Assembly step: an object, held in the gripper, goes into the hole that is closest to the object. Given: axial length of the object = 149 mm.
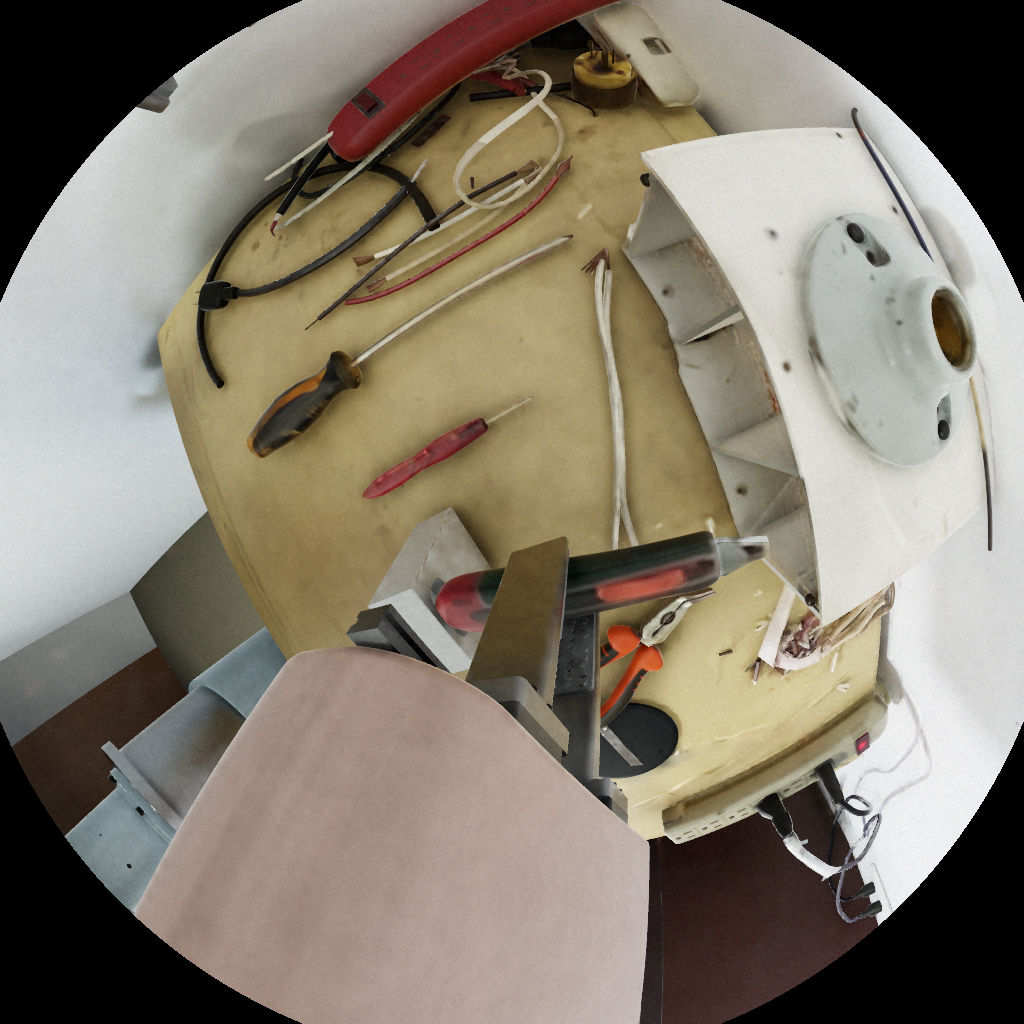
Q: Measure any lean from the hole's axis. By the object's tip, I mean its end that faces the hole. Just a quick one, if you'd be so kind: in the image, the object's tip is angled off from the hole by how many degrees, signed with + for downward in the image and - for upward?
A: -10°
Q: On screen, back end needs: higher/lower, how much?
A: Higher, 10°
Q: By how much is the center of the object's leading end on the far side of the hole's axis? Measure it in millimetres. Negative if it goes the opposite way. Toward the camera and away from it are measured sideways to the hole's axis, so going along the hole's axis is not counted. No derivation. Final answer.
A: -7.8
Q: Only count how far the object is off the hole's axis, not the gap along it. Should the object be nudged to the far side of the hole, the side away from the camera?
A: Yes
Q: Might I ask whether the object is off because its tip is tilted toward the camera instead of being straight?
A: No
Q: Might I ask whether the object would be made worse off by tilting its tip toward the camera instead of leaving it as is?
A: No
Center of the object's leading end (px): [447, 607]
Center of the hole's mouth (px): [450, 607]
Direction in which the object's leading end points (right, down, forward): [-0.86, 0.25, 0.45]
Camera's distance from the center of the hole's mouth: 20.5 cm
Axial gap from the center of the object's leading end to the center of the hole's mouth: 2.6 mm
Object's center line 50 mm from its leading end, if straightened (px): [535, 573]
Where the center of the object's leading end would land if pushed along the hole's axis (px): [443, 608]
